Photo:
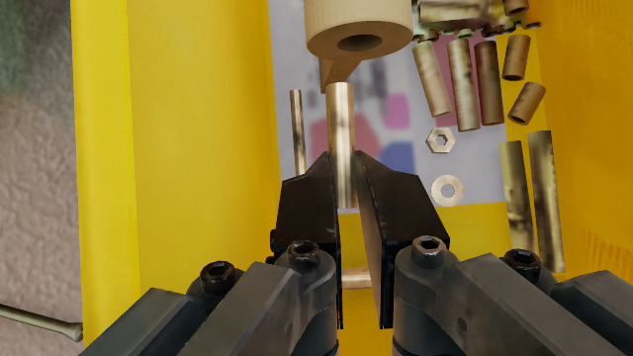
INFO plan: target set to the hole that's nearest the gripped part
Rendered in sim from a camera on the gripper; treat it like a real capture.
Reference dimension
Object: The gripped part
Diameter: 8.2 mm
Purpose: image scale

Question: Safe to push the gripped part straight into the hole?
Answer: No. Move the gripped part 6.9 mm to the right and 6.9 mm toward the viewer. Then push it straight in.
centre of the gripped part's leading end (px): [338, 86]
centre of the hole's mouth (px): [359, 43]
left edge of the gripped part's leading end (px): [325, 87]
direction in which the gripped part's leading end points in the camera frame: [-0.04, -1.00, 0.08]
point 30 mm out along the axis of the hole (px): [367, 146]
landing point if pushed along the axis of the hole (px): [336, 54]
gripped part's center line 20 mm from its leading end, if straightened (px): [343, 151]
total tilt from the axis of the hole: 1.2 degrees
